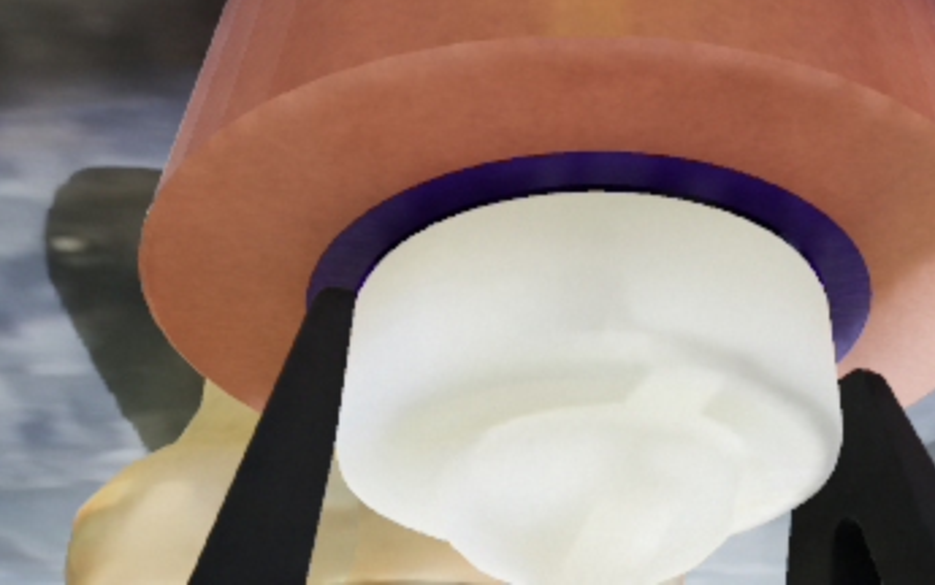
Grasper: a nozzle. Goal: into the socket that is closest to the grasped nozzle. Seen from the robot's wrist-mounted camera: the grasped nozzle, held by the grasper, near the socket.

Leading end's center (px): (592, 326)
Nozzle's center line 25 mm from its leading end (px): (590, 560)
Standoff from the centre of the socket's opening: 1.0 mm
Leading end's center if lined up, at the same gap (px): (592, 336)
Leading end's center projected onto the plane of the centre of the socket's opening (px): (592, 318)

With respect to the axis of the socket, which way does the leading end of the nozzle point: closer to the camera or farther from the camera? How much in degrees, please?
0°

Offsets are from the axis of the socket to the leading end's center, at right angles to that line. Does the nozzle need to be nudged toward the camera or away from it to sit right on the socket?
Away from it
